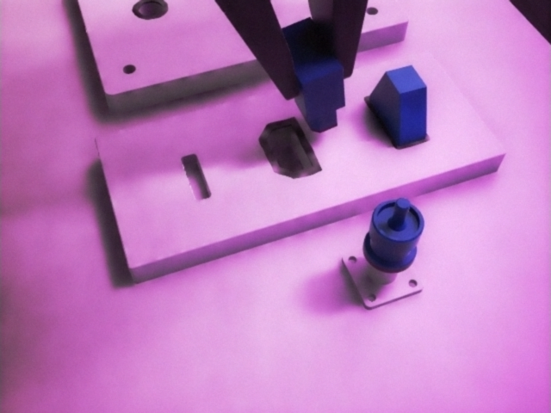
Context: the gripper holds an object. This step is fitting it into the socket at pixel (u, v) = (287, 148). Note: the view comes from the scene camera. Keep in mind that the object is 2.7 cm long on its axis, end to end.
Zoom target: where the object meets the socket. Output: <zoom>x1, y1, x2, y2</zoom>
<zoom>190, 0, 420, 230</zoom>
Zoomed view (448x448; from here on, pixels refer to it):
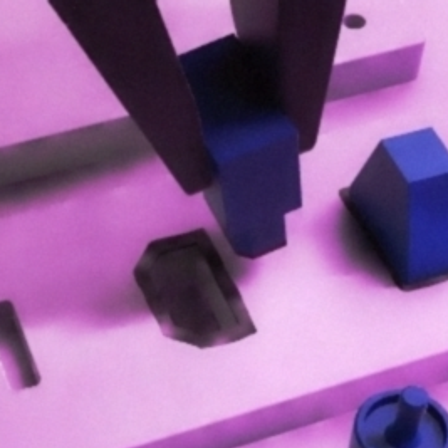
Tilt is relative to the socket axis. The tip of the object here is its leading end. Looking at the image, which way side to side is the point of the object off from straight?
Right
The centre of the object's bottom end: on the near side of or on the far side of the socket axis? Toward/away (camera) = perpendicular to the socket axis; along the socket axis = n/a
Far side
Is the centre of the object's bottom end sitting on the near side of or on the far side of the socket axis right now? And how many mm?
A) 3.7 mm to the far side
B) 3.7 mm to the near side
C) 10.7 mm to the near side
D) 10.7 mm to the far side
D
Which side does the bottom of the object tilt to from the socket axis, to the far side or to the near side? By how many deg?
Far side, 6.5 deg
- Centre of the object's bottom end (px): (242, 216)
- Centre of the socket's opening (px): (189, 290)
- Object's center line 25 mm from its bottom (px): (227, 105)
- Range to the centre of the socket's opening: 18.5 cm
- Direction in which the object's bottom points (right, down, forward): [0.14, 0.48, 0.87]
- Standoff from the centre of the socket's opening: 5.7 mm
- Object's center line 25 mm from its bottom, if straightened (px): (252, 90)
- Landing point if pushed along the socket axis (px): (240, 241)
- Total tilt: 10.1 deg
